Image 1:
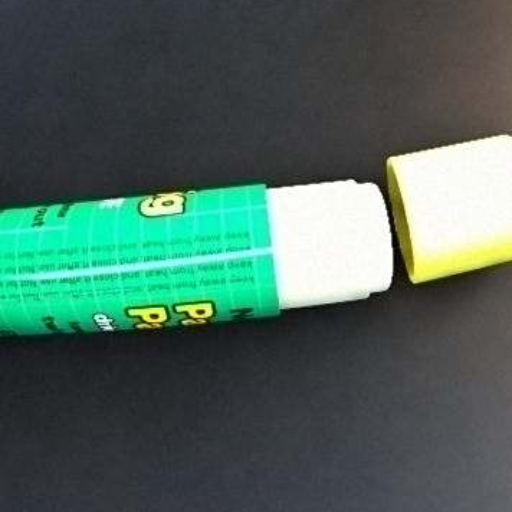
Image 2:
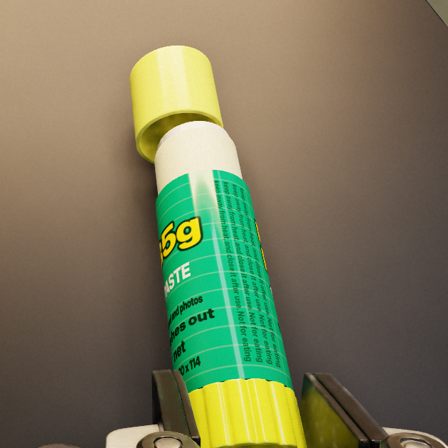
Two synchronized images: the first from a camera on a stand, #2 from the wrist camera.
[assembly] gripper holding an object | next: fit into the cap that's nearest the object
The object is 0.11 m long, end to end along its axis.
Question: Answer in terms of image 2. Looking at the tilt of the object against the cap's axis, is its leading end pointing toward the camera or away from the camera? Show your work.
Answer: Leading end at (193, 148)
50 mm back along its center line: (212, 267)
If it were straight, that would be at (214, 280)
The difference has a component of 11.2 px toward the camera
At about 1.5 px/mm, that's 11.2 / 1.5 = 7.5 mm
Its back end leans asin(7.5 / 50) = 9° that way, so its leading end points away from the camera
Final answer: Away
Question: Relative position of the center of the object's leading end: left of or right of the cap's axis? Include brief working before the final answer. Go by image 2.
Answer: Leading end at (193, 148), cap at (179, 140)
Gap along the axis ≈ 5.8 mm
Pushed straight in, it lands at (191, 134)
Its miss has a component of 12.1 px right
Scale that way ≈ 2.97 px/mm
Offset = 12.1 / 2.97 = 4.1 mm
Final answer: Right
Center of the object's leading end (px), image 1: (379, 236)
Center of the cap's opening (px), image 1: (400, 221)
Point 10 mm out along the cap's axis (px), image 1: (359, 229)
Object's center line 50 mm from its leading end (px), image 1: (160, 260)
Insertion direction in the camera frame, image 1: [0.98, -0.20, 0.00]
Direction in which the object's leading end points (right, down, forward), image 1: [0.99, -0.10, 0.12]
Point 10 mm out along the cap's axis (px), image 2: (183, 163)
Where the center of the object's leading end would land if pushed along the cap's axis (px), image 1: (404, 231)
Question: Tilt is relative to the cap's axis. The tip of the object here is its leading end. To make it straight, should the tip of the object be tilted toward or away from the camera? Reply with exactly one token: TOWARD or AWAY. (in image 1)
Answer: TOWARD
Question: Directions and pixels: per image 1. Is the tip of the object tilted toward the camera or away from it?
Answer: away
